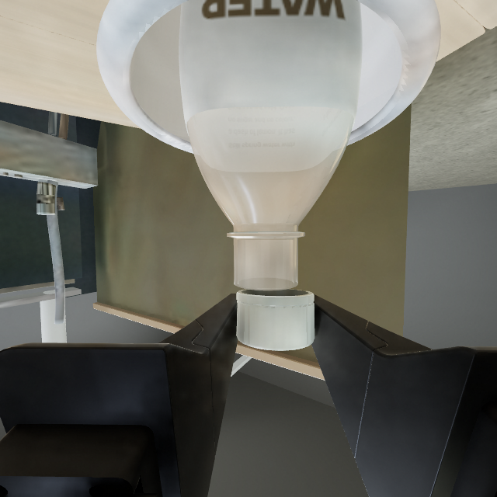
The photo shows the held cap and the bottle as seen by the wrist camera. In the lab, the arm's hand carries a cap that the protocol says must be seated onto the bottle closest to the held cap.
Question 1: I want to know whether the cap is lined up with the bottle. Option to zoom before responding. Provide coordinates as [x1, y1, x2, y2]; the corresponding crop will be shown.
[210, 260, 330, 380]
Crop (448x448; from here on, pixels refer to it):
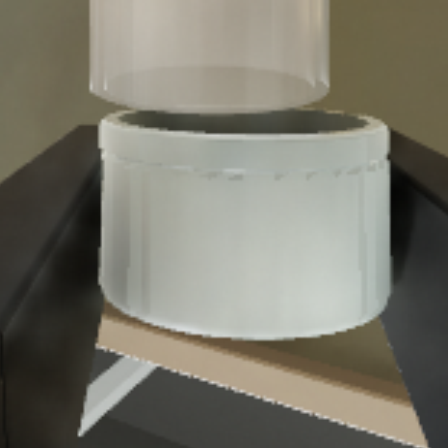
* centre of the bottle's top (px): (208, 85)
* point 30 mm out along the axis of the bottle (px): (207, 364)
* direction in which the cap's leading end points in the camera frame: [0.01, -1.00, 0.08]
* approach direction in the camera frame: [0.00, -1.00, -0.05]
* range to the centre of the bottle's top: 8.9 cm
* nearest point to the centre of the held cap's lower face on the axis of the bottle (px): (208, 136)
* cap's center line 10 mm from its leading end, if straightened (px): (240, 204)
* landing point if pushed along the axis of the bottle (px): (241, 72)

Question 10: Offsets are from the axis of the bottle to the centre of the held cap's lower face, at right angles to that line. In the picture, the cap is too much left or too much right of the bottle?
Too much right

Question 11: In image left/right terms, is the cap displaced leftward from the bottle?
No

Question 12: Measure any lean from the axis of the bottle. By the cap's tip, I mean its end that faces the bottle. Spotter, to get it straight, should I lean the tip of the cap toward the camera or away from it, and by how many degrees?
Toward the camera, 8°

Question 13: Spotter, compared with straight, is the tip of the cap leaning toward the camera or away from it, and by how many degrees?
Away from the camera, 8°

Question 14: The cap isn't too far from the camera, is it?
Yes, it is.

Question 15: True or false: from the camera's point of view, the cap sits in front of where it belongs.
False
